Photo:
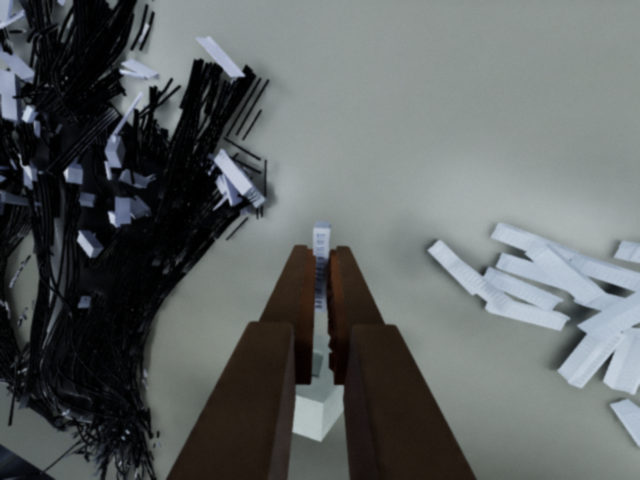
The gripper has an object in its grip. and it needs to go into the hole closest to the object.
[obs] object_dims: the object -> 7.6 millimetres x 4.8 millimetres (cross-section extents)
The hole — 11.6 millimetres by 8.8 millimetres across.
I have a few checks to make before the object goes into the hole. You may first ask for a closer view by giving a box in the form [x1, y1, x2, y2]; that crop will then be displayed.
[250, 220, 470, 440]
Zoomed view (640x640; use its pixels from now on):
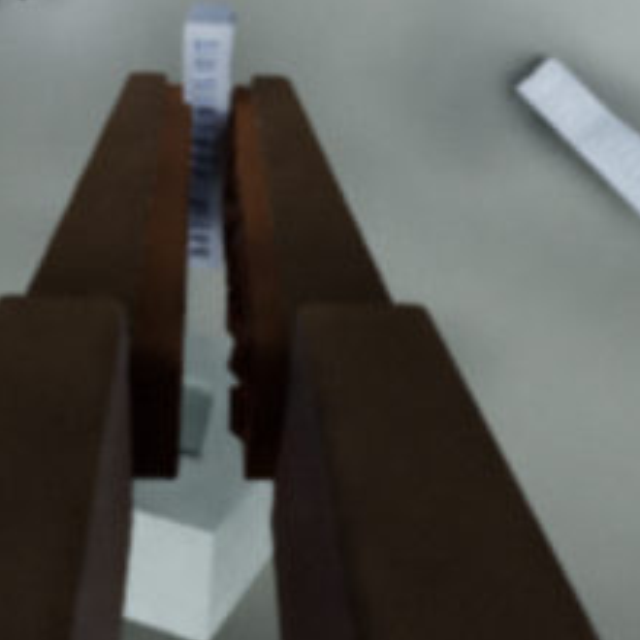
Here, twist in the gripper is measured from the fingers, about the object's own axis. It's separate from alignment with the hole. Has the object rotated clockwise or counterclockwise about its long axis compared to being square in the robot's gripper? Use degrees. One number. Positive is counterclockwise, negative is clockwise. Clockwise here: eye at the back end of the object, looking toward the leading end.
-6
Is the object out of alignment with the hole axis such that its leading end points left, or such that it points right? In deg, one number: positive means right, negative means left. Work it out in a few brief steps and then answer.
Leading end at (203, 247)
30 mm back along its center line: (212, 21)
If it were straight, that would be at (211, 23)
The difference has a component of 0.7 px right
At about 9.71 px/mm, that's 0.7 / 9.71 = 0.1 mm
Its back end leans asin(0.1 / 30) = 0° that way
So: 0
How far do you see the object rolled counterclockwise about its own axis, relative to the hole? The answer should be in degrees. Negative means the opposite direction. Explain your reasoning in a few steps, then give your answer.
Across its leading end, its midline runs from (184, 245) to (222, 248)
Matched to the hole, that would run from (185, 243) to (222, 250)
So it's rolled about 7° counterclockwise
So: +7
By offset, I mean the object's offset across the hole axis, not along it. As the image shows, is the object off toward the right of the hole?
Yes
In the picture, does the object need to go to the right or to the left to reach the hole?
It needs to go to the left.
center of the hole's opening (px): (180, 412)
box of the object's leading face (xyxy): [180, 224, 225, 271]
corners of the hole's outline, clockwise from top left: (164, 371), (217, 384), (199, 459), (140, 443)
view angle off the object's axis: 48°
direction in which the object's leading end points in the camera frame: [-0.03, 0.91, 0.41]
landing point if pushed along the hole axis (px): (197, 415)
